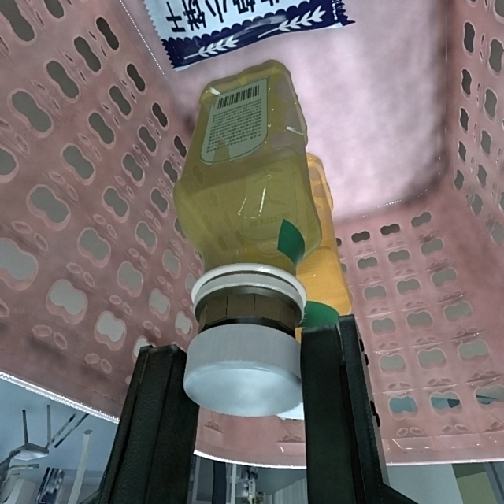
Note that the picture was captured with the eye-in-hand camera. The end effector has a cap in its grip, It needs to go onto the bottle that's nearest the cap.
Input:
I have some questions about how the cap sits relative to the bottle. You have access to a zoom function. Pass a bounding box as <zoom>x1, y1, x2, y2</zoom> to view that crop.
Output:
<zoom>150, 250, 350, 450</zoom>
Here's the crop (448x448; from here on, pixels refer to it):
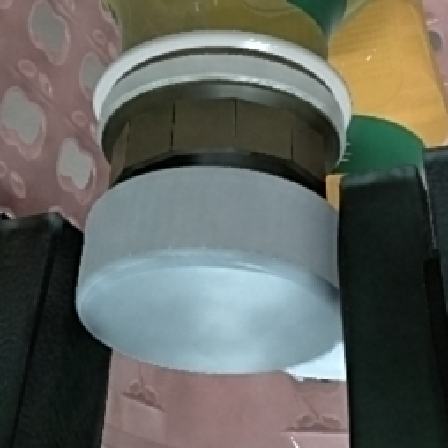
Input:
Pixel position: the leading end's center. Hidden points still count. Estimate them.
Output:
(217, 238)
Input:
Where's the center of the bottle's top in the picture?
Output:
(218, 203)
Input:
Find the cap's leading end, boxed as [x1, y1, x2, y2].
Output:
[87, 164, 349, 296]
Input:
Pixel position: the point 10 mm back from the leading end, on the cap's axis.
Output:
(213, 304)
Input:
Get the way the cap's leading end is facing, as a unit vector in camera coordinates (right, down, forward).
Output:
[0.05, -0.70, 0.71]
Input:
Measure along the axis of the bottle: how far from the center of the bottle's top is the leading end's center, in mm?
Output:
4.9 mm
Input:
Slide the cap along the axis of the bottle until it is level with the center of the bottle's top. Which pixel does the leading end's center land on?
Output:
(219, 207)
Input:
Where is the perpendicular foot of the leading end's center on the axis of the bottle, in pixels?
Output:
(217, 233)
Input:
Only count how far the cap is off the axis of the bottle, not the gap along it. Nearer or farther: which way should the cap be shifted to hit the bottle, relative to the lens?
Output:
Nearer
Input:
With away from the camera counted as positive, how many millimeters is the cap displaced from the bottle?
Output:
1.7 mm
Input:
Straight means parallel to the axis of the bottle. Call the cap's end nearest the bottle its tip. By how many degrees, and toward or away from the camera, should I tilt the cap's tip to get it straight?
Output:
5 degrees, toward the camera.
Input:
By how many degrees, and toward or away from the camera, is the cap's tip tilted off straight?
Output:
5 degrees, away from the camera.
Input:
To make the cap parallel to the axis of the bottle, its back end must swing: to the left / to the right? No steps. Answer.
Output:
right
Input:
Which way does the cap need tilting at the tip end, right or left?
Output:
Left
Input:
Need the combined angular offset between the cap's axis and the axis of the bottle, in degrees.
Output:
5
